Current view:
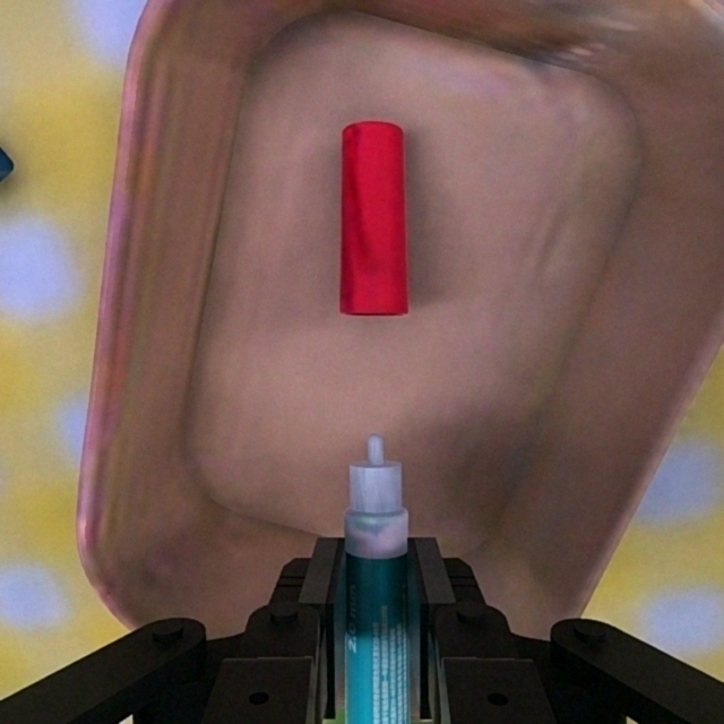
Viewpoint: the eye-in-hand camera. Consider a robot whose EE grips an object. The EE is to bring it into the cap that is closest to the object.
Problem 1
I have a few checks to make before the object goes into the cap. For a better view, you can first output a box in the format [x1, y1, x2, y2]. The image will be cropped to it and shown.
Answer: [130, 260, 560, 690]
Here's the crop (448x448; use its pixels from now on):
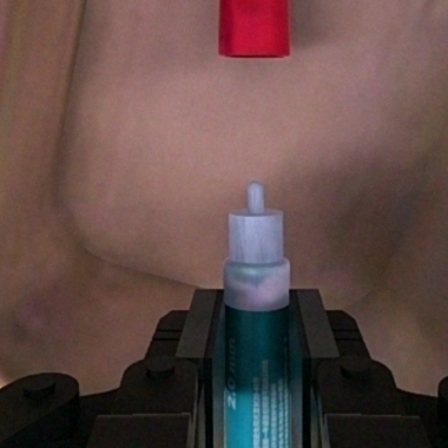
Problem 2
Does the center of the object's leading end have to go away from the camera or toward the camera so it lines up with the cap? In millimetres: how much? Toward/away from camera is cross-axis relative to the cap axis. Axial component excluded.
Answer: Hard to tell from this view: somewhere between 5.0 mm toward and 18.0 mm away. A closer look or another angle would help.
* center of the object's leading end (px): (255, 180)
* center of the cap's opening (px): (254, 56)
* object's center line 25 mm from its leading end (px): (256, 290)
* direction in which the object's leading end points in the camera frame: [-0.01, -1.00, 0.01]
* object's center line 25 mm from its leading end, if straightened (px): (255, 289)
